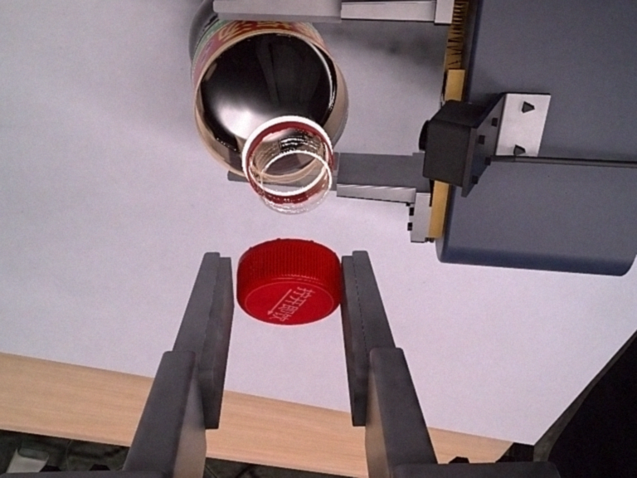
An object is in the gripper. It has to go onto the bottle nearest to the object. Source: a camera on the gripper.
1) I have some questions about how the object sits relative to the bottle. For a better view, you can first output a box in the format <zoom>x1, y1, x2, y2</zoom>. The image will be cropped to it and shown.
<zoom>150, 60, 420, 330</zoom>
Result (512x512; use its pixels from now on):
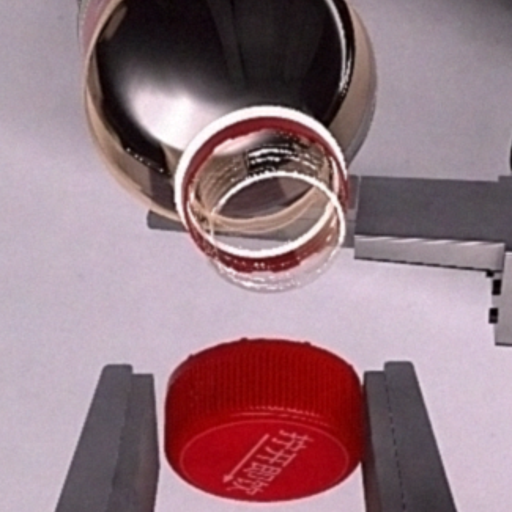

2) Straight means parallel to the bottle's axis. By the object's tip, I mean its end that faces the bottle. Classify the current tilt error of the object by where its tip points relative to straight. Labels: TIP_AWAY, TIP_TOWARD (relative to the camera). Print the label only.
TIP_TOWARD

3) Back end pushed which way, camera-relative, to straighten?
Toward the camera.

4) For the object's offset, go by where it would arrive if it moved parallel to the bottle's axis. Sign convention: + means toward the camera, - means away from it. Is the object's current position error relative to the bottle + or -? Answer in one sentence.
The error is -.

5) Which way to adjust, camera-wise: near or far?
Near.

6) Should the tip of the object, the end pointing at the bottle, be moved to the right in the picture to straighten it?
No

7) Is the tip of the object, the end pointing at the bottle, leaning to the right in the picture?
Yes

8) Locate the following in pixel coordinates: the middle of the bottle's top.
(276, 233)

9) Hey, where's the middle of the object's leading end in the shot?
(264, 390)

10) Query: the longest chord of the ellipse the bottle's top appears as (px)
145 px

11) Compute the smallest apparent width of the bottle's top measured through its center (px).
123 px

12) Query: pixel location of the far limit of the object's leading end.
(286, 437)

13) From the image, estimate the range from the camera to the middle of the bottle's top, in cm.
21.8 cm

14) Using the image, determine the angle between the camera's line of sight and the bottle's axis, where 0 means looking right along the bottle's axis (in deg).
32 degrees

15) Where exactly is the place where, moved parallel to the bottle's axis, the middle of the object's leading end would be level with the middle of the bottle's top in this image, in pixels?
(234, 268)
